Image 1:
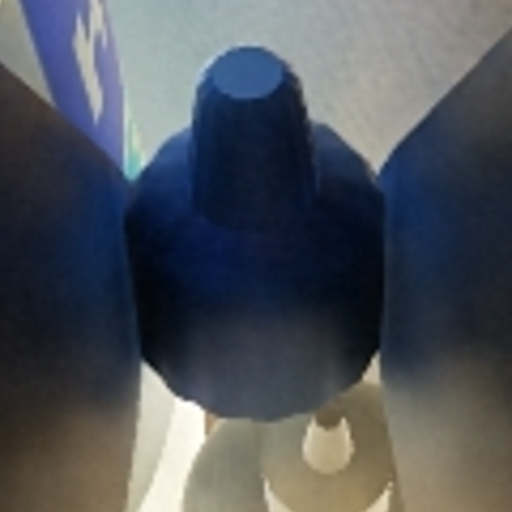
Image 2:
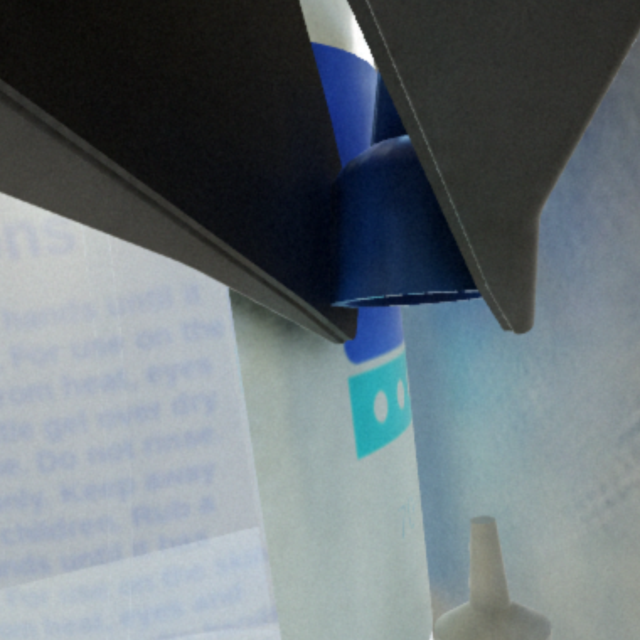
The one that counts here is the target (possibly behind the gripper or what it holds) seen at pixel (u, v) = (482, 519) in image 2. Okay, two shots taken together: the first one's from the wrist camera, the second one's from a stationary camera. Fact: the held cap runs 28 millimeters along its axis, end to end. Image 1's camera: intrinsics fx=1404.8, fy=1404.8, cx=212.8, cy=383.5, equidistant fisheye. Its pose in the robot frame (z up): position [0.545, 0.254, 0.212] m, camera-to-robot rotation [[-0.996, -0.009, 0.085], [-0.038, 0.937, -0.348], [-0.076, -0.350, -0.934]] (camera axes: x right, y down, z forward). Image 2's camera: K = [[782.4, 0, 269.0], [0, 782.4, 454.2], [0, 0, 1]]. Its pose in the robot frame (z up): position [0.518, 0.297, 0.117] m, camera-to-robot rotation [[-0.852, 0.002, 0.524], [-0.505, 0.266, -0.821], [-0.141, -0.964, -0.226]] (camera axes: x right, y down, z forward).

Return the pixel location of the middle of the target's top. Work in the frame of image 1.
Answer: [328, 414]

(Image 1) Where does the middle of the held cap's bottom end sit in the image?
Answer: [260, 308]

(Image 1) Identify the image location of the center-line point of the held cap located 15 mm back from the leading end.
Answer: [254, 195]

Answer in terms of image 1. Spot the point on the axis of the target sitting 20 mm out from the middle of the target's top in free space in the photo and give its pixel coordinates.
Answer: [328, 334]

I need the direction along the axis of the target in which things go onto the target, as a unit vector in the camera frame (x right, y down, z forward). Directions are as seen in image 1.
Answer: [0.08, 0.35, 0.93]

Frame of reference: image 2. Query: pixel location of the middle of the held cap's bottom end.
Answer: [417, 299]

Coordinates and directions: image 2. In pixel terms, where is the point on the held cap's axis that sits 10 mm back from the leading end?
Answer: [414, 210]

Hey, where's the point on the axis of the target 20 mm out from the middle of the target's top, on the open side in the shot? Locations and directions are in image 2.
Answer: [468, 353]

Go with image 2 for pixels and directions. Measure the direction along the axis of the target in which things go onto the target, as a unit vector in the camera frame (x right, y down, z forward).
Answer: [0.14, 0.96, 0.23]

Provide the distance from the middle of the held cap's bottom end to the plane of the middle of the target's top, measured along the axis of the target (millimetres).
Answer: 26.7

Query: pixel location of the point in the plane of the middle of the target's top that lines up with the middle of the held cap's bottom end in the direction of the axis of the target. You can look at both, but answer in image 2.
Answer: [438, 519]

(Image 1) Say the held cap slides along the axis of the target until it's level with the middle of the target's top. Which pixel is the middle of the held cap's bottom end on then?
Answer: [272, 419]

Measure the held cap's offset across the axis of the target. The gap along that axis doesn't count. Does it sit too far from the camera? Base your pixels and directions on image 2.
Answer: Yes.

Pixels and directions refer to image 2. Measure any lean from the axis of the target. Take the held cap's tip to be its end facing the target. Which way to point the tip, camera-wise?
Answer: Away from the camera.

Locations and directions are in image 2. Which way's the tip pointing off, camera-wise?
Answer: Toward the camera.

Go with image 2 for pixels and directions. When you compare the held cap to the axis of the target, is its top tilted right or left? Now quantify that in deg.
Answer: 3° right

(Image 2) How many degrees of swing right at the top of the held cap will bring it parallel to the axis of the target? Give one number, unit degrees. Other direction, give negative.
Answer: -3
